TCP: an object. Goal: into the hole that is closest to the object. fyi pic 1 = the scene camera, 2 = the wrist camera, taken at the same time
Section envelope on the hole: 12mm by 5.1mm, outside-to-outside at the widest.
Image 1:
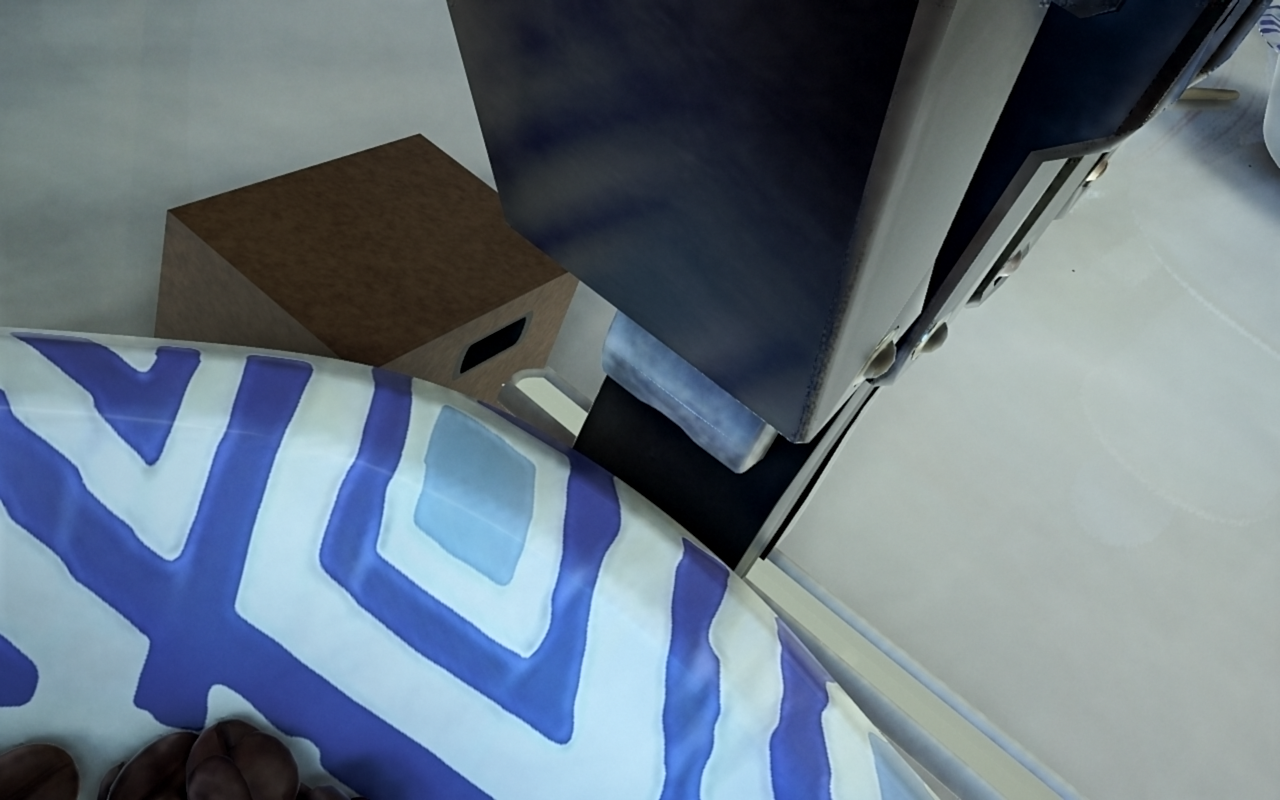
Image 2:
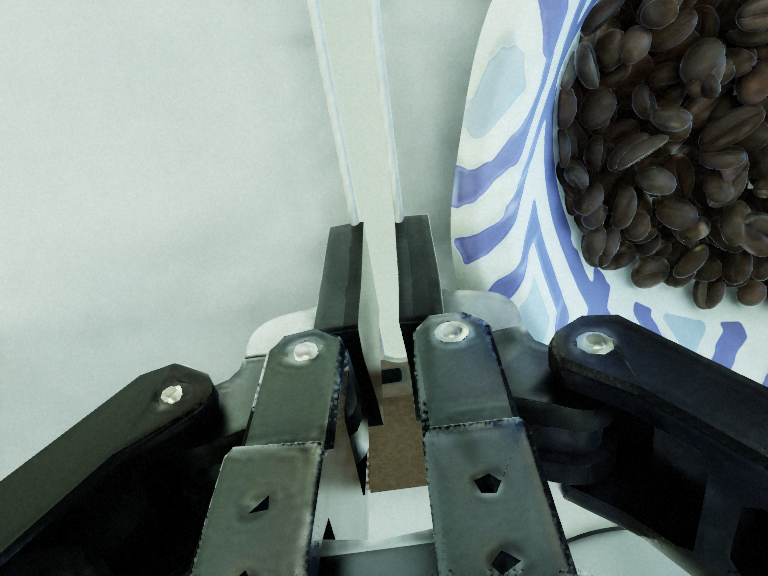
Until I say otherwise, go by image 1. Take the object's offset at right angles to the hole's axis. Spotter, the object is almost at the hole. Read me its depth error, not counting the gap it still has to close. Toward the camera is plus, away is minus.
+7 mm
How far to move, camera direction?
7 mm away from the camera.
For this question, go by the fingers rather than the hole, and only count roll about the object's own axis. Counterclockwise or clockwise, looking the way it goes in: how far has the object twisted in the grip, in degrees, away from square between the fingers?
clockwise, 10.2 degrees
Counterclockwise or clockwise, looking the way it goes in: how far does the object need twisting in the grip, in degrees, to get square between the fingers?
counterclockwise, 10.2 degrees
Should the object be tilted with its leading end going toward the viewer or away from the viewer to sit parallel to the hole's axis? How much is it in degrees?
0.8° toward
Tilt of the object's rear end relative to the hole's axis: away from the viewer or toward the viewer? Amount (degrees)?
0.8° toward
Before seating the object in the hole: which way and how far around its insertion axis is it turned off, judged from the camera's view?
clockwise 11.4°
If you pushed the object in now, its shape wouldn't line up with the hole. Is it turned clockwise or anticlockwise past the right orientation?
It's turned clockwise past it.
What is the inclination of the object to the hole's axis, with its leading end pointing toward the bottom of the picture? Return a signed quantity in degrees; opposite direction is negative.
-0.5
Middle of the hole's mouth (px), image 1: (493, 344)
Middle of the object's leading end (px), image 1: (515, 376)
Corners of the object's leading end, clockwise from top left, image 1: (495, 375), (543, 358), (533, 377), (485, 395)
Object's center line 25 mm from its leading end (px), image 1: (673, 507)
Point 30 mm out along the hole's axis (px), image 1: (673, 490)
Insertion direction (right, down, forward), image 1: [-0.76, -0.60, 0.26]
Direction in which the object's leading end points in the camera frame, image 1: [-0.75, -0.60, 0.27]
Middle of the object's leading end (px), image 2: (399, 360)
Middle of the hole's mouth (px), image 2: (377, 377)
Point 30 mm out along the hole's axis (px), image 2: (355, 273)
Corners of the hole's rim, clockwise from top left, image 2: (352, 374), (401, 367), (402, 381), (352, 388)
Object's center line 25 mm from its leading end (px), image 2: (385, 268)
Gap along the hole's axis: 8 mm
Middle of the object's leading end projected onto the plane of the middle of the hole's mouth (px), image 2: (404, 385)
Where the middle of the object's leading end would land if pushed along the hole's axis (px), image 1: (468, 338)
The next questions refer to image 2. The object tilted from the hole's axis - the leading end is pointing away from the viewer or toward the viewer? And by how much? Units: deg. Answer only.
0.3° away
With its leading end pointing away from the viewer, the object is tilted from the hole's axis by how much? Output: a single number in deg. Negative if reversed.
0.3
